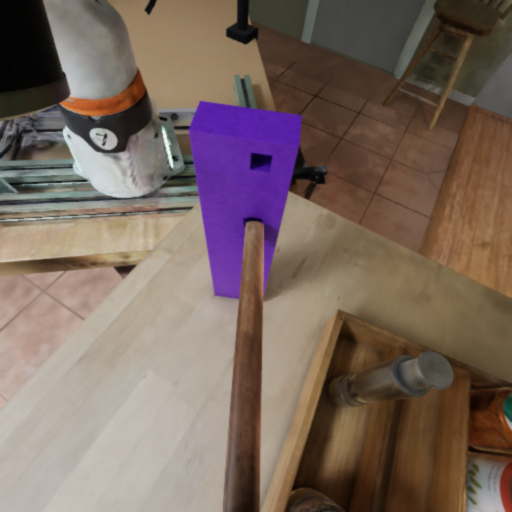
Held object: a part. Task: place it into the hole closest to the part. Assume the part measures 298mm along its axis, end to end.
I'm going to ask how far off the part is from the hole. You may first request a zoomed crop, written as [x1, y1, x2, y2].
[200, 190, 300, 290]
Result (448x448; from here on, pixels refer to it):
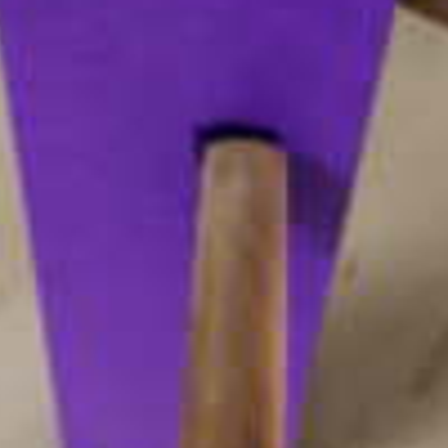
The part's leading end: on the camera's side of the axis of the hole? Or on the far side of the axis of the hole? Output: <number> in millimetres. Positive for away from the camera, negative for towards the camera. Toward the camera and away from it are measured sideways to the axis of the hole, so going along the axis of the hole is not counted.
-2.5
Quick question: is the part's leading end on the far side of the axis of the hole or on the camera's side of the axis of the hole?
camera's side
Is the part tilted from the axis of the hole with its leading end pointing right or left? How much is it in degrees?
left, 5°
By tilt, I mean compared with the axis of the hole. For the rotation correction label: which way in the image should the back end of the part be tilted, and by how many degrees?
Left, 5°
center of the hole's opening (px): [242, 156]
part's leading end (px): [243, 162]
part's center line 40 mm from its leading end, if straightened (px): [207, 382]
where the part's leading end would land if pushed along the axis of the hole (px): [246, 147]
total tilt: 5°
